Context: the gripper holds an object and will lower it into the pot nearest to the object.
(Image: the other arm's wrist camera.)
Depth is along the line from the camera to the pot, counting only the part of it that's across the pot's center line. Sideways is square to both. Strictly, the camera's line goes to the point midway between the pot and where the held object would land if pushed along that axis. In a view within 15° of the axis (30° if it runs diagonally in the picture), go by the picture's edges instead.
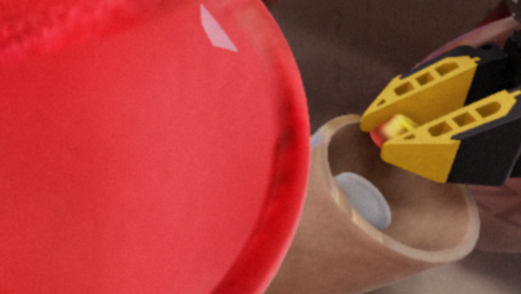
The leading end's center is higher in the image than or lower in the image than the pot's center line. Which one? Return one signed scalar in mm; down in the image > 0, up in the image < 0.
-27.0

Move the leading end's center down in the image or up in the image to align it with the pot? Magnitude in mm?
Down, 27.0 mm

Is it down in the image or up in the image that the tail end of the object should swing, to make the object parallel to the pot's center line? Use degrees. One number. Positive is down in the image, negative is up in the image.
1.5

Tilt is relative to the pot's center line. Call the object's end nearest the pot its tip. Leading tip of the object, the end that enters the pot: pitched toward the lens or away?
Toward the lens

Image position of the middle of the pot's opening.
[398, 182]

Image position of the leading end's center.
[387, 144]

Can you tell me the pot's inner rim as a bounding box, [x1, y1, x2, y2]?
[328, 121, 470, 250]

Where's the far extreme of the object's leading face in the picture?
[393, 141]

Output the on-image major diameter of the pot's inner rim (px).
168 px

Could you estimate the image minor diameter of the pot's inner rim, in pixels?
94 px

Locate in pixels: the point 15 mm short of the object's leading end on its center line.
[409, 130]

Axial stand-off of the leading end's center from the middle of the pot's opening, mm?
6.0 mm

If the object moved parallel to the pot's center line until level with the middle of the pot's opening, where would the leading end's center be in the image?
[379, 150]
